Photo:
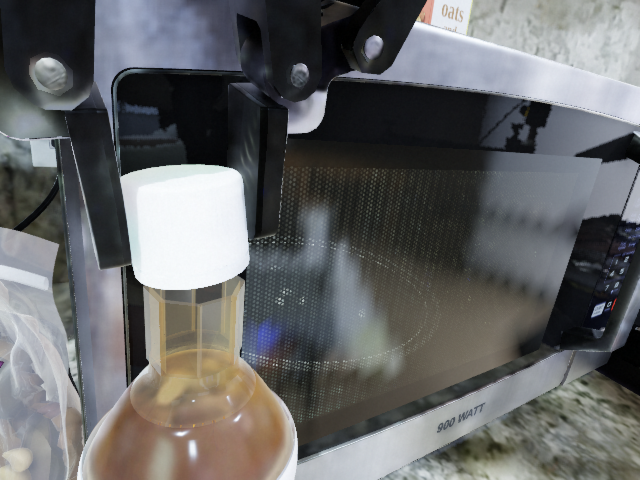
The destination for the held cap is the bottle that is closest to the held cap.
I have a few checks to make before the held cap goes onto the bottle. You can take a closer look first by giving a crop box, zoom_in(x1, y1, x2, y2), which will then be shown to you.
zoom_in(100, 130, 290, 320)
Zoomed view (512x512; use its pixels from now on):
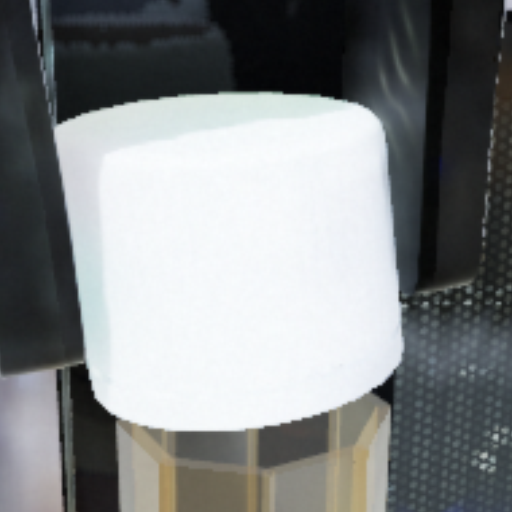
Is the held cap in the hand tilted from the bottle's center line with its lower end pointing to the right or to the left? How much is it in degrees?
5.9° right
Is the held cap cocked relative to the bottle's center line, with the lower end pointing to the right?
yes
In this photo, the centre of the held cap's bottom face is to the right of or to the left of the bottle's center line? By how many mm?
0.5 mm left
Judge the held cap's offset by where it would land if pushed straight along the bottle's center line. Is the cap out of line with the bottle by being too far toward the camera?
No
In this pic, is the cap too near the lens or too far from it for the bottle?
Too far
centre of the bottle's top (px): (259, 412)
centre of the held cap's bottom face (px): (253, 360)
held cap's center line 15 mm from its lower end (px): (237, 218)
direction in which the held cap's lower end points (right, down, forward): [-0.01, 0.94, 0.35]
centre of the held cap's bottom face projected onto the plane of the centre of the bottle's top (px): (253, 396)
